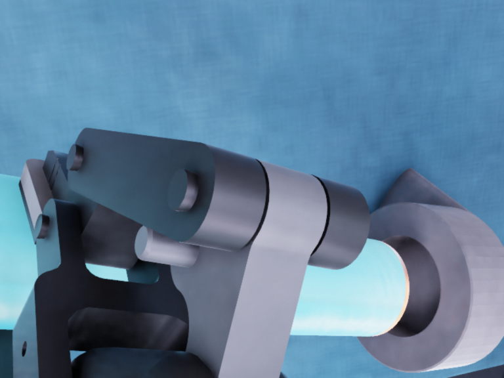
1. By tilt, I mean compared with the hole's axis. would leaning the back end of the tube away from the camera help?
yes

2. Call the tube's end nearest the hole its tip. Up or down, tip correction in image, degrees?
Up 4°

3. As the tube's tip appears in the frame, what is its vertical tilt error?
Tip tilted down
